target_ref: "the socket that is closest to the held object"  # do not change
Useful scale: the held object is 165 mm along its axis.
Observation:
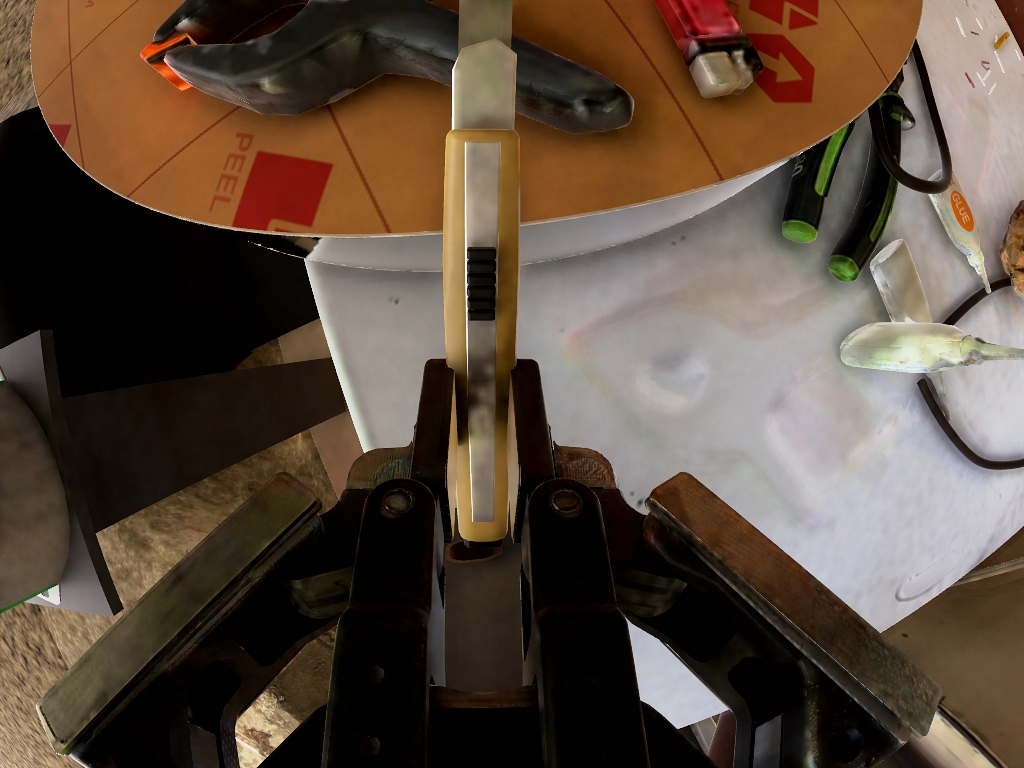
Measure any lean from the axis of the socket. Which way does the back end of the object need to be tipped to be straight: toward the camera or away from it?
The back end needs to be tipped away from the camera.
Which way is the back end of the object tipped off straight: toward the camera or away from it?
The back end is tipped toward the camera.
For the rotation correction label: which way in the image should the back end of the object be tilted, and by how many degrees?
Left, 7°
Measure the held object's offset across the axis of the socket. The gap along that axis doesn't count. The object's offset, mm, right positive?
3.6 mm
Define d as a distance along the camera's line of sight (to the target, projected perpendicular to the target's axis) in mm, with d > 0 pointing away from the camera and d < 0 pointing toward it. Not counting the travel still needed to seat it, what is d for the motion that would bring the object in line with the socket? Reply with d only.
1.3
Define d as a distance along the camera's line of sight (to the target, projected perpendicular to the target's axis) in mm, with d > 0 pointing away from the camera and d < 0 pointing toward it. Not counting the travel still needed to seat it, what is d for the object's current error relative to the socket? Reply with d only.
-1.3
